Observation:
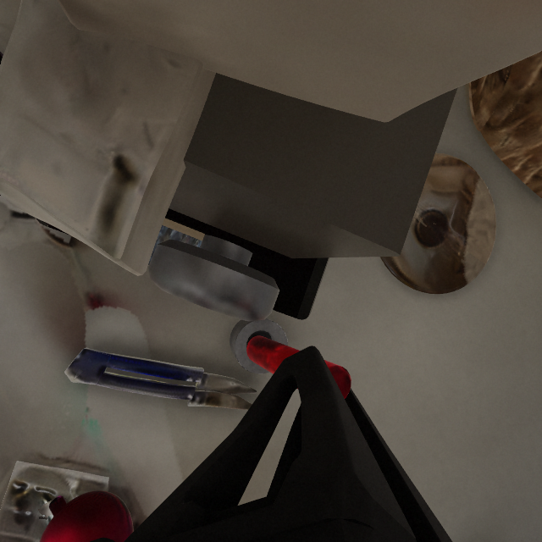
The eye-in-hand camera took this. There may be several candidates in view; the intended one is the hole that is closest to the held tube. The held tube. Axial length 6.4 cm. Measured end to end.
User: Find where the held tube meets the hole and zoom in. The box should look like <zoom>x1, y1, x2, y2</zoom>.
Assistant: <zoom>200, 270, 310, 380</zoom>
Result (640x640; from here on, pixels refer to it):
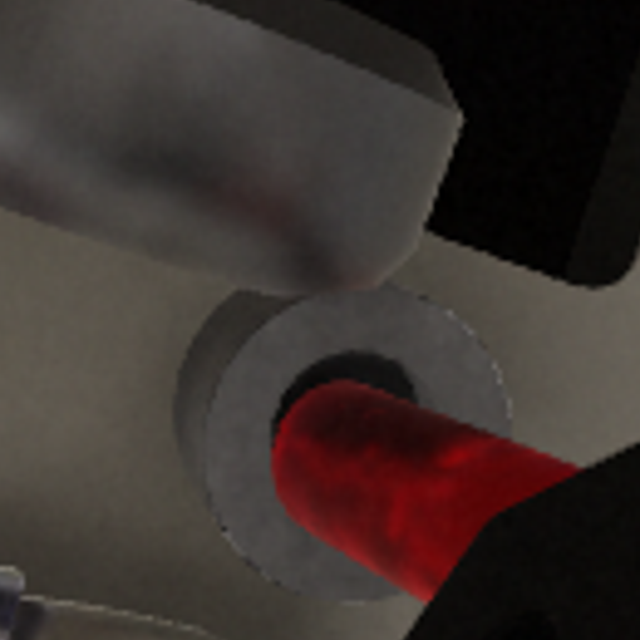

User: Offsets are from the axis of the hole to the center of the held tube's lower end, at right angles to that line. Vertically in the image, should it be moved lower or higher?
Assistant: Lower

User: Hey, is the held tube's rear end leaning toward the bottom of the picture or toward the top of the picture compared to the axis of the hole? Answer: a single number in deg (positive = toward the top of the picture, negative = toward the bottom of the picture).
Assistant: 1

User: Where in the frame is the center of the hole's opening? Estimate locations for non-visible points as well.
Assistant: [360, 444]

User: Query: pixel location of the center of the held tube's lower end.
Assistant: [339, 459]

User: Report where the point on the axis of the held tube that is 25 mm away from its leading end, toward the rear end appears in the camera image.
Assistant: [469, 517]

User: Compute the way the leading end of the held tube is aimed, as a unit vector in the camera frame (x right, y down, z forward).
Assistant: [-0.41, 0.02, 0.91]

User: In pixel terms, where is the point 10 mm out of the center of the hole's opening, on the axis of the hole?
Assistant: [382, 464]

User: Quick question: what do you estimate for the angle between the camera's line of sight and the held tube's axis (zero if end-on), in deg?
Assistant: 24°

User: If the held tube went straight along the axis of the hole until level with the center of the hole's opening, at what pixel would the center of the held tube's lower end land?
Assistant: [278, 399]

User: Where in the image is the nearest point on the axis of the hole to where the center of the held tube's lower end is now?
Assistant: [433, 511]

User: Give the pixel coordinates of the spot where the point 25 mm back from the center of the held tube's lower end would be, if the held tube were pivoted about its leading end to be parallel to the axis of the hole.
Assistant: [408, 527]

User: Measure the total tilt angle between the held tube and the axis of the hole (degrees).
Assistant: 11°
